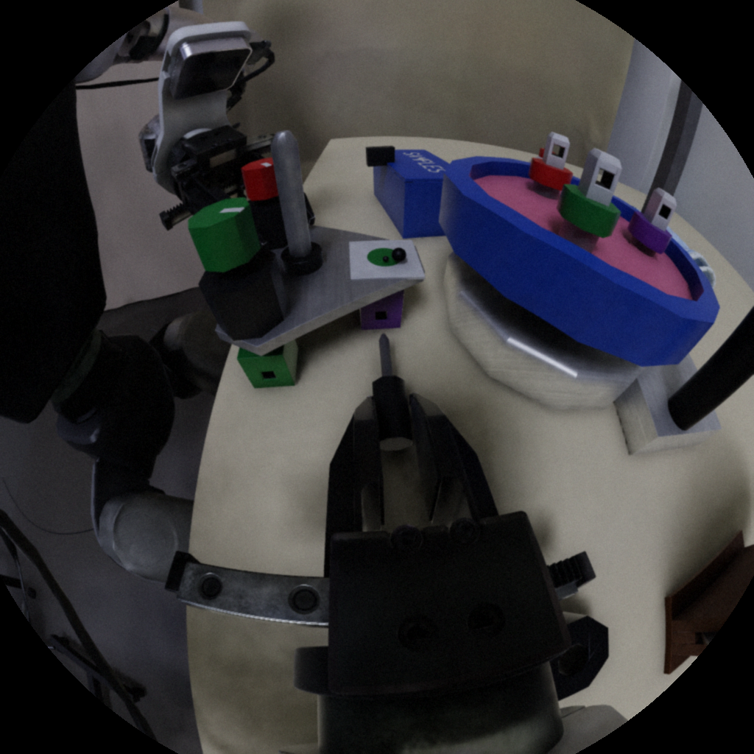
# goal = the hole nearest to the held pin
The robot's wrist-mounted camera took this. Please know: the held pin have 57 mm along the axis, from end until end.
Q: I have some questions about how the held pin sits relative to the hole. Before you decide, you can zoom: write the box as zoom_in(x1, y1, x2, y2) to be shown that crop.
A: zoom_in(330, 280, 430, 380)
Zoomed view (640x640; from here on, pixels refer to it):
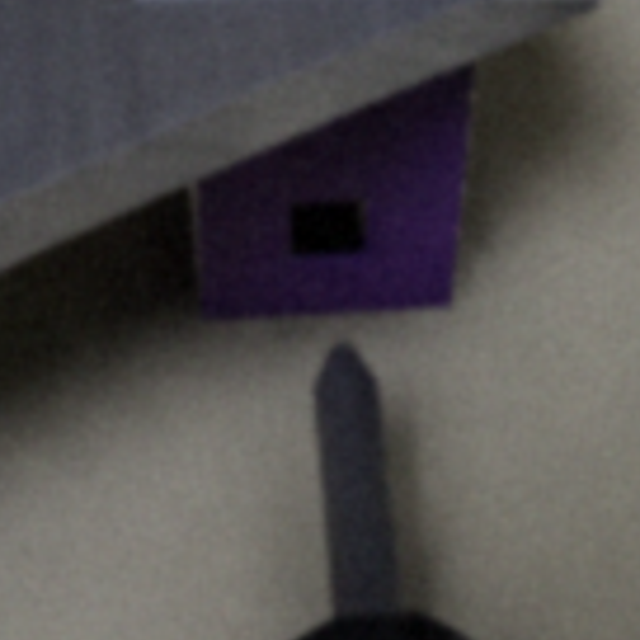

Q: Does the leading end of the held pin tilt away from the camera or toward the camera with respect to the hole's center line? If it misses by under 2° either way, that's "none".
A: none

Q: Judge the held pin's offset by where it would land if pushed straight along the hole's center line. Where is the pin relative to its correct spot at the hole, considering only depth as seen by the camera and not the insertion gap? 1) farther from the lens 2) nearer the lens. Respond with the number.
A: 2

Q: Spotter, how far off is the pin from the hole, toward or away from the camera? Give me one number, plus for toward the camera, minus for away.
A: +2 mm

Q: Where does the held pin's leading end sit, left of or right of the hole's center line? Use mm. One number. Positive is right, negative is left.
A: 0

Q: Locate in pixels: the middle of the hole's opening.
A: (329, 233)

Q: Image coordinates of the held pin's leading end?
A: (341, 349)

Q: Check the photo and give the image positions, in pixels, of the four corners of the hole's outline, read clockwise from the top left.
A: (291, 208), (366, 203), (365, 257), (293, 262)

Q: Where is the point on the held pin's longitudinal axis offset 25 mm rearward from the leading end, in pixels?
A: (369, 617)

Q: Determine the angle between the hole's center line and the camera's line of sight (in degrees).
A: 45°

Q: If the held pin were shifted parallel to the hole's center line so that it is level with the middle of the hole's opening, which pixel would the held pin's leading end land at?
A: (323, 212)

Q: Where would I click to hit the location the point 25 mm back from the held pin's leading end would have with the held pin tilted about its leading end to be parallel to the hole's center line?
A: (376, 618)
